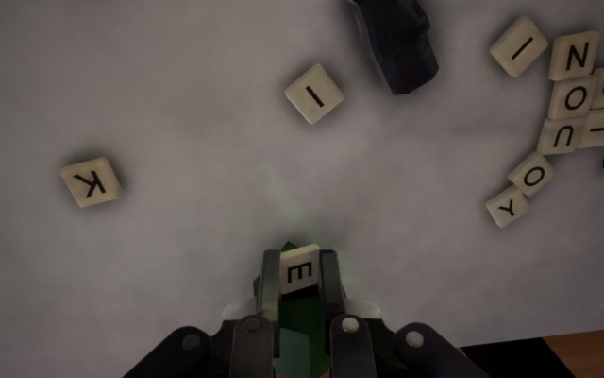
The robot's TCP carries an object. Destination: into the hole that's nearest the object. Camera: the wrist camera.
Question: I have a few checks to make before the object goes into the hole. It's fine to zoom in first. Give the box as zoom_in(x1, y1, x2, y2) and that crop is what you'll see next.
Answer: zoom_in(270, 230, 370, 330)
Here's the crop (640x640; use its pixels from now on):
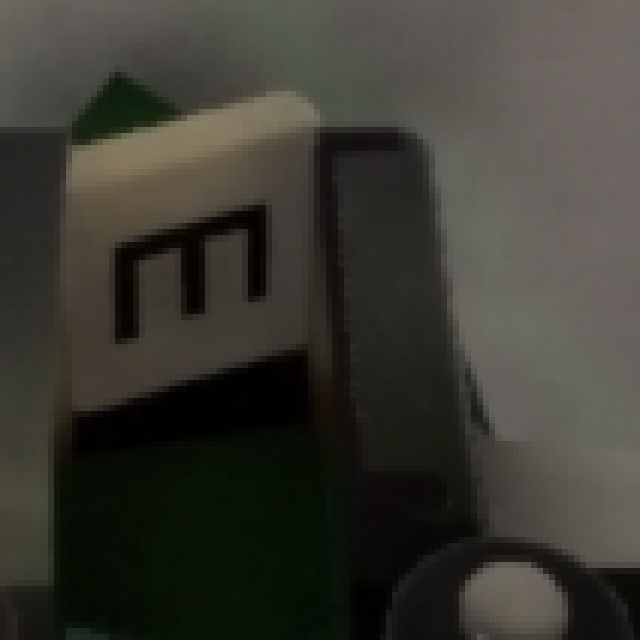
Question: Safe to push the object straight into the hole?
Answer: No. Roll the object 15° clockwise, as seen from its tail end. Then push it straight in.
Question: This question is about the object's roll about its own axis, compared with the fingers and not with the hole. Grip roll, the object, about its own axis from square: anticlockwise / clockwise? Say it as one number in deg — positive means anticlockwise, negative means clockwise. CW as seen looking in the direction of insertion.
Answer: 23
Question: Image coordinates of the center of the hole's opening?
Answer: (190, 403)
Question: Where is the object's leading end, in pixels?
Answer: (188, 362)
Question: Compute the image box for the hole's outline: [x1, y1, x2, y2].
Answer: [36, 352, 345, 458]
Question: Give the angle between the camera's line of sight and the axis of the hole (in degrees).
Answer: 46
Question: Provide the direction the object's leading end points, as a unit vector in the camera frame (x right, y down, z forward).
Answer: [0.01, 0.88, 0.47]
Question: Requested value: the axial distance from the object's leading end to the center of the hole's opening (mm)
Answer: 3.9
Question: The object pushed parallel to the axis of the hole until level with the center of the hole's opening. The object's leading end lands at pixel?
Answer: (190, 405)
